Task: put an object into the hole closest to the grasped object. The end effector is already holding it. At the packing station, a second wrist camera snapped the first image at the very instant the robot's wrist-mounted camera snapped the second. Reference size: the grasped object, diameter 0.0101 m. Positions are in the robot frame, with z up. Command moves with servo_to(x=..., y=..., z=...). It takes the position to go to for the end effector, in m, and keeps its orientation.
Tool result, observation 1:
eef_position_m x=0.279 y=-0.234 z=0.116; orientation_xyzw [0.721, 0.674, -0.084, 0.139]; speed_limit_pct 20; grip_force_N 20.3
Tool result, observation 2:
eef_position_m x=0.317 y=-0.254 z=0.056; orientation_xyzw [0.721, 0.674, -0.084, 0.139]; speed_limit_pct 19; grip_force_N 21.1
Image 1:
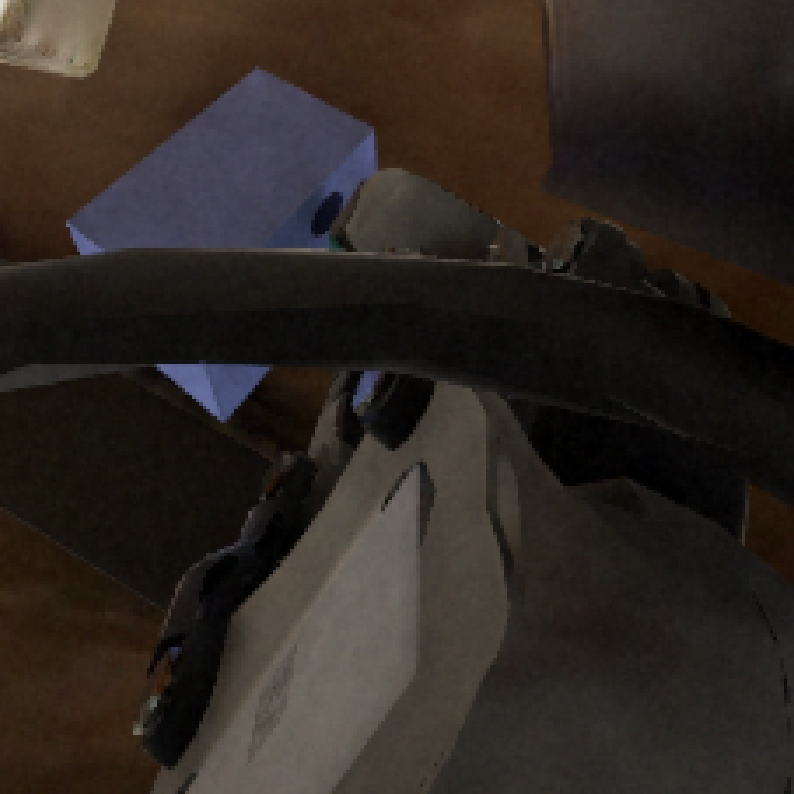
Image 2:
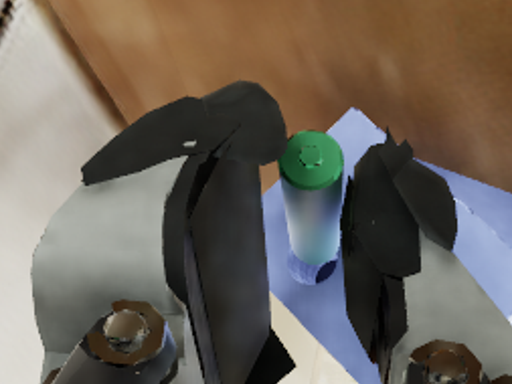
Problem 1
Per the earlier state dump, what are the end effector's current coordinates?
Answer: x=0.317 y=-0.254 z=0.056
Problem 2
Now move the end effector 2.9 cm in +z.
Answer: servo_to(x=0.317, y=-0.254, z=0.085)
